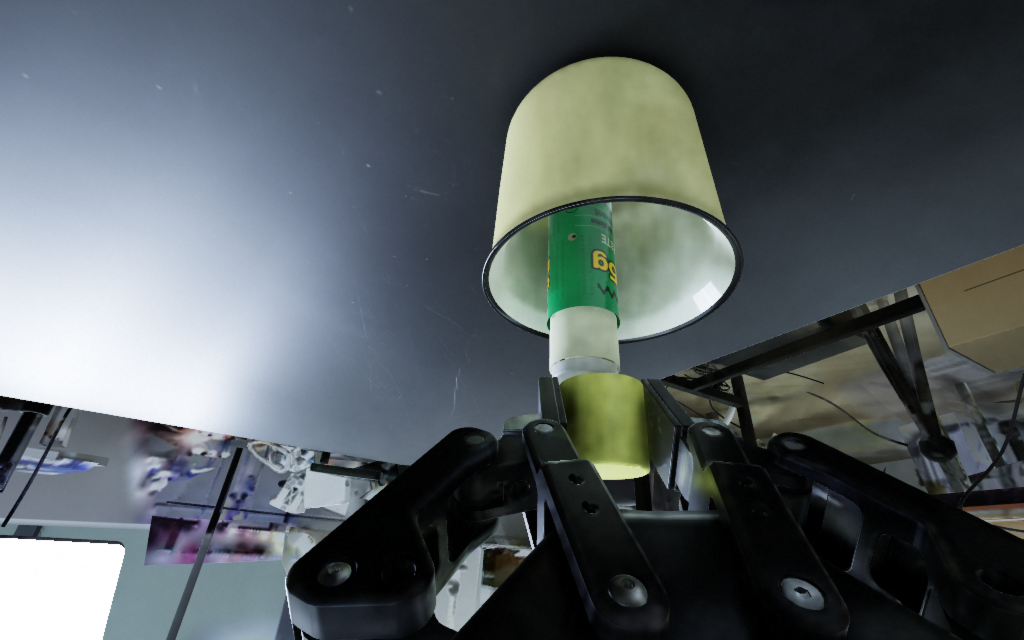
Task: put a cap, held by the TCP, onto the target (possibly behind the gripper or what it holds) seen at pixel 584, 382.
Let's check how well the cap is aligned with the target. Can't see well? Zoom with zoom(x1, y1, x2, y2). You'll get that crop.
zoom(500, 310, 690, 500)
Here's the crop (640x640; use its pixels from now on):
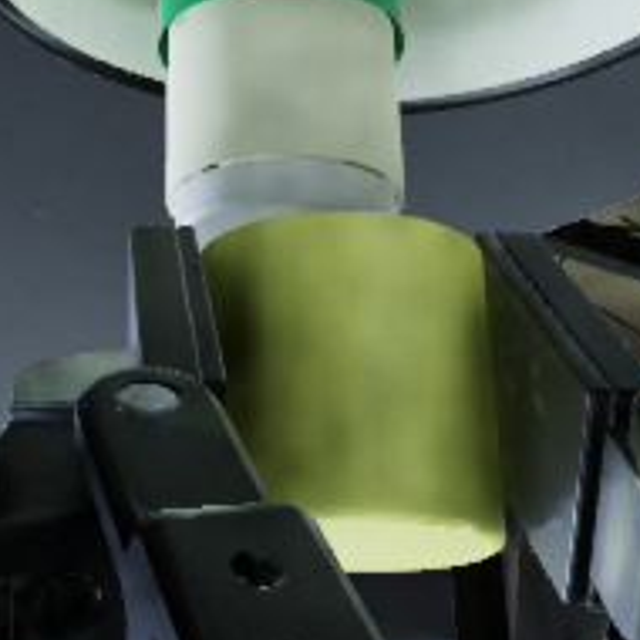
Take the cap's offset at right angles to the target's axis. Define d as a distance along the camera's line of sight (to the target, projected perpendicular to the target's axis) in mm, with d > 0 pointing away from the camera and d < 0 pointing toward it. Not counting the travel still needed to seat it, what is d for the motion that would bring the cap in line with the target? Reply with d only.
5
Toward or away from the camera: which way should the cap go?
Away from the camera
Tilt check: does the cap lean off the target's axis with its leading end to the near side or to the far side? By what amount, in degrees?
1.2° to the near side
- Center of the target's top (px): (285, 244)
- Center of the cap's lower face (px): (337, 262)
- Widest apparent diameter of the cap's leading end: 284 px
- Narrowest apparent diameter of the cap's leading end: 97 px
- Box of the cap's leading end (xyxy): [197, 210, 481, 307]
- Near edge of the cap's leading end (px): (337, 210)
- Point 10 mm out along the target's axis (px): (287, 330)
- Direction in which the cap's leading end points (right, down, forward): [0.05, -0.88, 0.47]
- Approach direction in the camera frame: [0.06, -0.87, 0.49]
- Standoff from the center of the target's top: 4 mm
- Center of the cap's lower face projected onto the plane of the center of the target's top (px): (335, 226)
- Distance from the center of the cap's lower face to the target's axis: 8 mm
